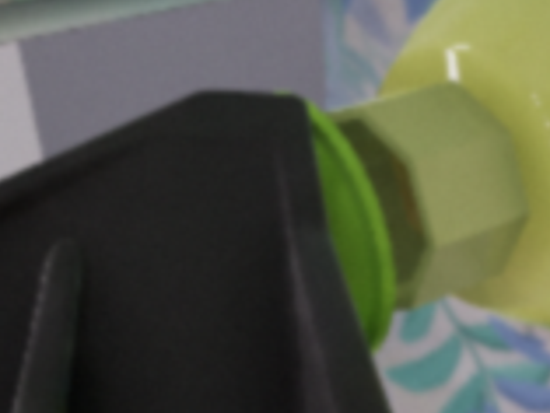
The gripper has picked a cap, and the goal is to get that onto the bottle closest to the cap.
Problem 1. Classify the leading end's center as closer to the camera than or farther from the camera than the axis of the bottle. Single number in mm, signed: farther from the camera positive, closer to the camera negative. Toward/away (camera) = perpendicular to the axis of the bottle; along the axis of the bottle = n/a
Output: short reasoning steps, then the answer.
Leading end at (311, 227), bottle at (359, 210)
Gap along the axis ≈ 7.6 mm
Pushed straight on, it lands at (360, 210)
Its miss has a component of 0.7 px closer to the camera
Scale that way ≈ 4.84 px/mm
Offset = 0.7 / 4.84 = 0.1 mm
Answer: -0.1
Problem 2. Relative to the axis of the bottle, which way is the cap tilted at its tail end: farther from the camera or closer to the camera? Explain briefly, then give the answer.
Leading end at (311, 227)
10 mm back along its center line: (237, 253)
If it were straight, that would be at (240, 251)
The difference has a component of 4.3 px farther from the camera
At about 4.46 px/mm, that's 4.3 / 4.46 = 1.0 mm
Its tail end leans asin(1.0 / 10) = 6° that way, so its leading end points closer to the camera
Answer: farther
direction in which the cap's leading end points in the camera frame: [0.83, -0.26, 0.50]
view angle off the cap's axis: 62°
